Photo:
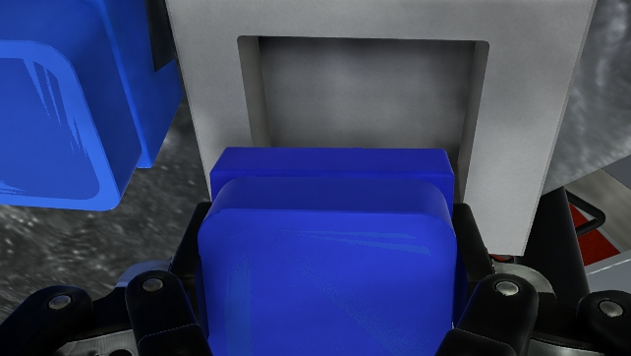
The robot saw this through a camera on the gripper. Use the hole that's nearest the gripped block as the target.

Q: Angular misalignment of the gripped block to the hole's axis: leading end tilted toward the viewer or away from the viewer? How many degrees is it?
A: 23° away
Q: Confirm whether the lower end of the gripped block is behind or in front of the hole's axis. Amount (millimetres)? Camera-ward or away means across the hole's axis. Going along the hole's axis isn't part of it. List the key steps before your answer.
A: Leading end at (334, 246), hole at (359, 133)
Gap along the axis ≈ 19.4 mm
Pushed straight in, it lands at (339, 199)
Its miss has a component of 67.2 px away from the viewer
Scale that way ≈ 2.32 px/mm
Offset = 67.2 / 2.32 = 29.0 mm
Answer: 29.0 mm behind
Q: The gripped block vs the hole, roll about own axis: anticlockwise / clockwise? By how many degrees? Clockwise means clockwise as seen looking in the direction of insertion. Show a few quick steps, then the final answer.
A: Across its leading end, its midline runs from (230, 244) to (441, 249)
Matched to the hole, that would run from (230, 242) to (441, 250)
So it's rolled about 1° anticlockwise
Answer: 1° anticlockwise
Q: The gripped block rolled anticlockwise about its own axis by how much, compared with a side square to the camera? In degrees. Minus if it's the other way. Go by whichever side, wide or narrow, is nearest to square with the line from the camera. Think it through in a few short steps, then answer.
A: Across its leading end, its midline runs from (230, 244) to (441, 249)
Square to the camera, that would run from (230, 234) to (440, 259)
So it's rolled about 6° anticlockwise
Answer: +6
